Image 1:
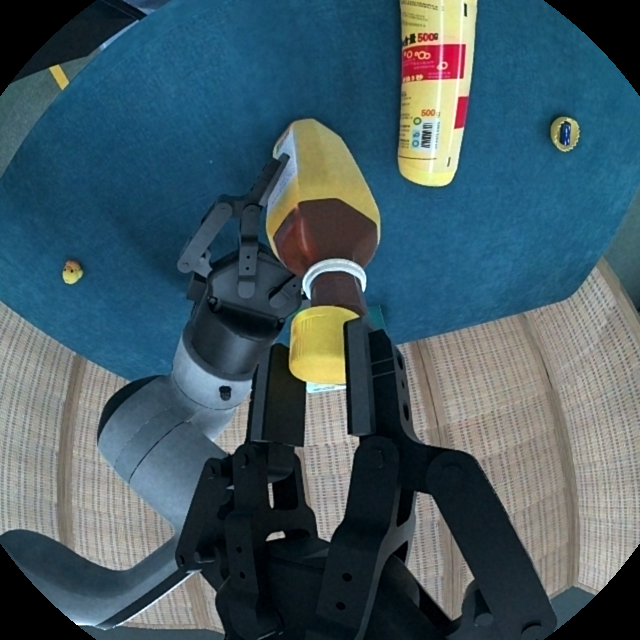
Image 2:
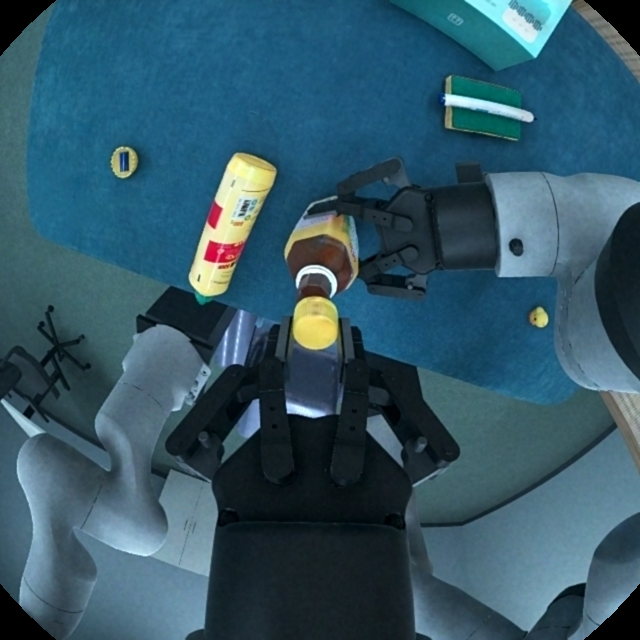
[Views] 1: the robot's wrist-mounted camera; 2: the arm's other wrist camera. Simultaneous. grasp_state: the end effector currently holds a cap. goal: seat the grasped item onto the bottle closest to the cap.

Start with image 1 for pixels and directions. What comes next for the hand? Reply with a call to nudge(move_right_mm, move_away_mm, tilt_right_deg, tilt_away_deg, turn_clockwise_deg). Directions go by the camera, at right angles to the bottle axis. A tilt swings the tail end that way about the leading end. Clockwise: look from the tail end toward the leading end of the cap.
nudge(5.5, 6.2, 6, 2, 0)
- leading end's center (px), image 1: [328, 326]
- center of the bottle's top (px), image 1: [340, 318]
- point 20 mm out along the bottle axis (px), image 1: [347, 360]
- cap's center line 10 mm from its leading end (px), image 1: [328, 348]
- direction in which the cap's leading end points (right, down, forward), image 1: [0.01, -0.83, 0.56]
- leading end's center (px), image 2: [315, 314]
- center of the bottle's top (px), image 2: [313, 298]
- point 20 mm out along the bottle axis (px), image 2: [309, 315]
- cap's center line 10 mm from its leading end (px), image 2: [314, 324]
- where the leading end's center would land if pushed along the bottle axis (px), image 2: [316, 308]
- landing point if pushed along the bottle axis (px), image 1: [326, 312]
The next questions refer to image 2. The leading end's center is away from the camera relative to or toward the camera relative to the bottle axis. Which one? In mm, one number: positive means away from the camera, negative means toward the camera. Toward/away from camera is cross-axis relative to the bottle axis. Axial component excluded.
8
